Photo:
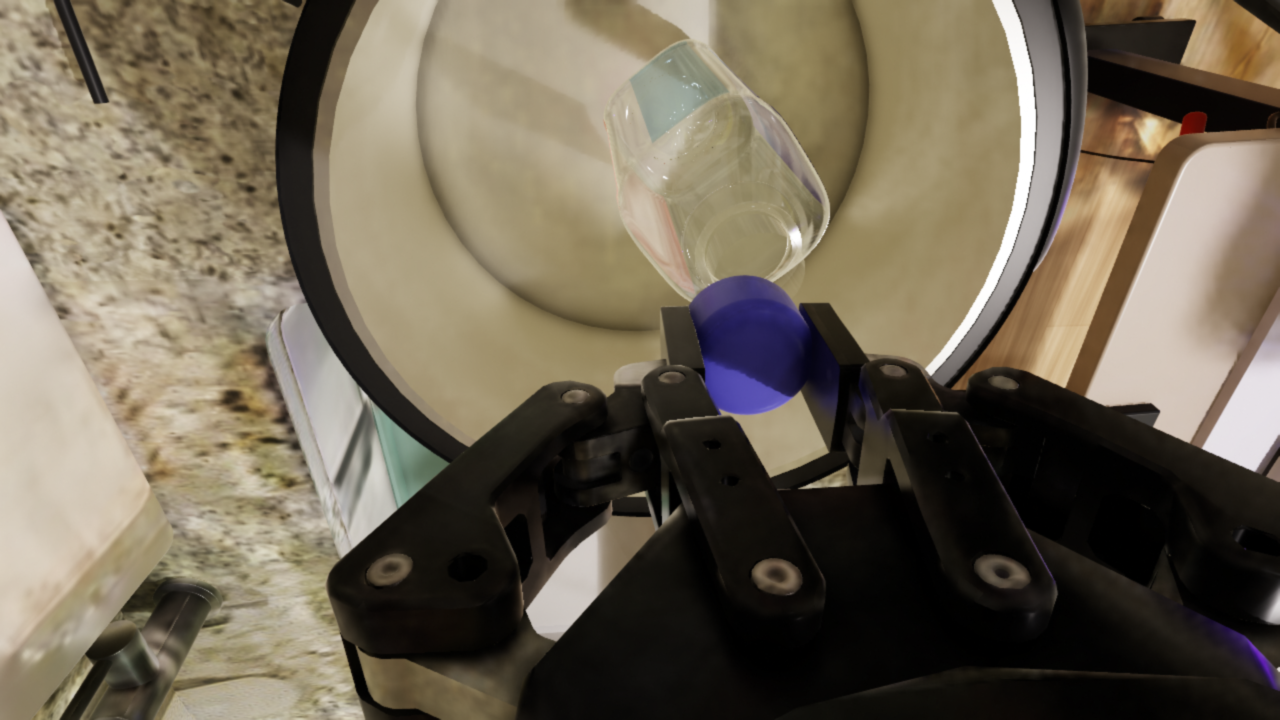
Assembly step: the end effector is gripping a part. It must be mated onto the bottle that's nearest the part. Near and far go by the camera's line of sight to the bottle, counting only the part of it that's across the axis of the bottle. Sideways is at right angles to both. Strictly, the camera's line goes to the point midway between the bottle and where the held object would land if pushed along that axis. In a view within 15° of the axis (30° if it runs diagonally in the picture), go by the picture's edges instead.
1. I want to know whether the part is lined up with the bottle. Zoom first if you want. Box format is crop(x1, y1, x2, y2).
crop(580, 170, 860, 450)
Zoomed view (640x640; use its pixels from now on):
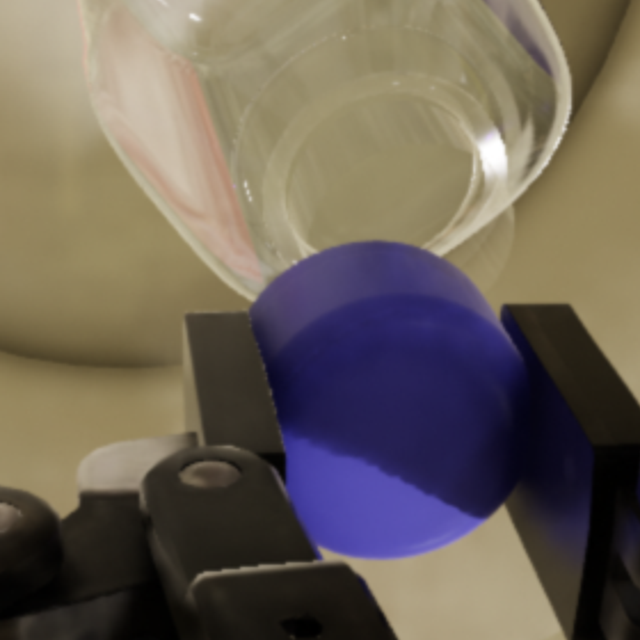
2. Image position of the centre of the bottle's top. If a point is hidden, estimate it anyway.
(410, 241)
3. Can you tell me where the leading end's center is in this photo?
(364, 369)
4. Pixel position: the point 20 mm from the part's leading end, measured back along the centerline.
(398, 447)
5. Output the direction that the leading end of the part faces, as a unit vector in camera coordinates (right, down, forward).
[-0.04, -0.44, 0.90]
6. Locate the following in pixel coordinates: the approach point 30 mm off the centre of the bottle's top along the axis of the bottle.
(478, 371)
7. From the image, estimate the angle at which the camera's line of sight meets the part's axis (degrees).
25.8°
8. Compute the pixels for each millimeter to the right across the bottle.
8.5
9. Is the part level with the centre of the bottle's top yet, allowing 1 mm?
No
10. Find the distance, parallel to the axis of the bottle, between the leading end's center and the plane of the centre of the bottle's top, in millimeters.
16.3 mm
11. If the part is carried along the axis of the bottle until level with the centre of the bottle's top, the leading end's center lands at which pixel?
(336, 301)
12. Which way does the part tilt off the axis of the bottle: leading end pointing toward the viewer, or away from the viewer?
Away
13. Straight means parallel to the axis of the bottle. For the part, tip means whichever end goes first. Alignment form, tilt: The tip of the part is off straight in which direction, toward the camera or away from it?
The tip is off straight by 8.4° away from the camera.
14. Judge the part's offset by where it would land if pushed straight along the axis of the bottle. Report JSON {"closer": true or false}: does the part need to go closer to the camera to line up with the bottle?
{"closer": true}
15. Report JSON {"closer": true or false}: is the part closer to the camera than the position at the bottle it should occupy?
{"closer": false}
